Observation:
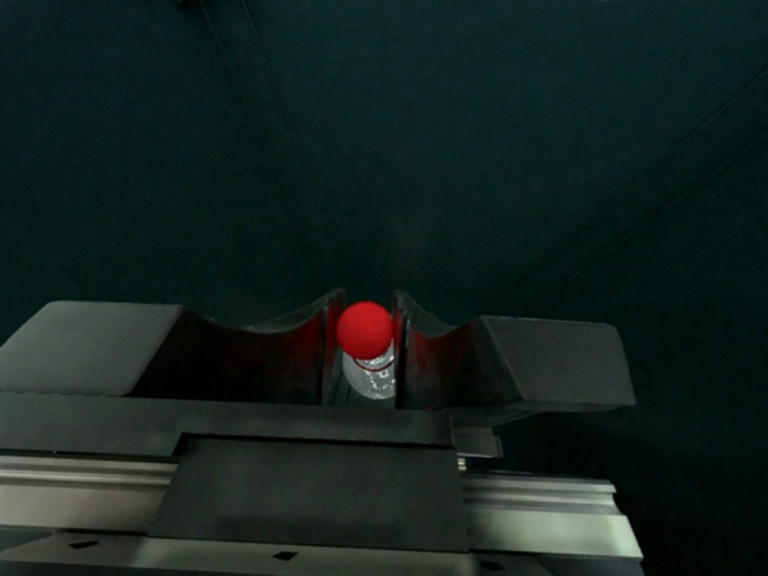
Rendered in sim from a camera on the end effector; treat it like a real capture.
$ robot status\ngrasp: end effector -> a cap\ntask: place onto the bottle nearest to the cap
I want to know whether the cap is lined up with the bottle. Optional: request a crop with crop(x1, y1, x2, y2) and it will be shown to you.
crop(300, 300, 410, 410)
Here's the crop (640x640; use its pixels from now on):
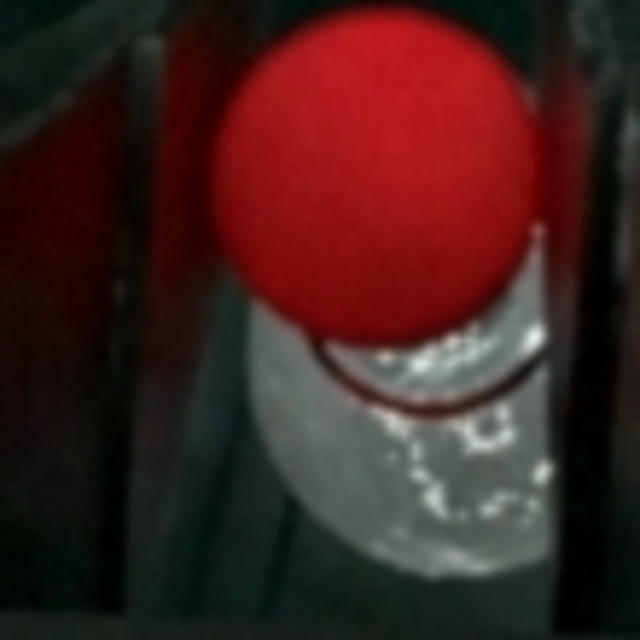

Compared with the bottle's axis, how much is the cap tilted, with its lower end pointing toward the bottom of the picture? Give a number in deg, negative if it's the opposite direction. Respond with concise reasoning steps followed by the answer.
Lower end at (388, 189)
10 mm back along its center line: (379, 176)
If it were straight, that would be at (379, 163)
The difference has a component of 12.7 px toward the bottom of the picture
At about 10.43 px/mm, that's 12.7 / 10.43 = 1.2 mm
Its upper end leans asin(1.2 / 10) = 7° that way, so its lower end points toward the top of the picture
Answer: -7

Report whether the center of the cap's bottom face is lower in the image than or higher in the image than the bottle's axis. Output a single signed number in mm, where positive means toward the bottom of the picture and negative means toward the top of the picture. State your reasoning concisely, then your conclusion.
Lower end at (388, 189), bottle at (424, 244)
Gap along the axis ≈ 3.2 mm
Pushed straight on, it lands at (391, 196)
Its miss has a component of 47.7 px toward the top of the picture
Scale that way ≈ 9.72 px/mm
Offset = 47.7 / 9.72 = 4.9 mm
Answer: -4.9

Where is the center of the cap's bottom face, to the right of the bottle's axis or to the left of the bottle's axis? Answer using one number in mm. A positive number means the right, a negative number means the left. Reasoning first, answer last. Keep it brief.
Lower end at (388, 189), bottle at (424, 244)
Gap along the axis ≈ 3.2 mm
Pushed straight on, it lands at (391, 196)
Its miss has a component of 34.1 px to the left
Scale that way ≈ 9.71 px/mm
Offset = 34.1 / 9.71 = 3.5 mm
Answer: -3.5

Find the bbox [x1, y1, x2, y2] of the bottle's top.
[303, 127, 544, 371]

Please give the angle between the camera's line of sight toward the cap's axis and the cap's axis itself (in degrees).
8°

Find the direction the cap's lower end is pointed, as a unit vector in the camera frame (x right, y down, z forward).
[0.01, 0.31, 0.95]
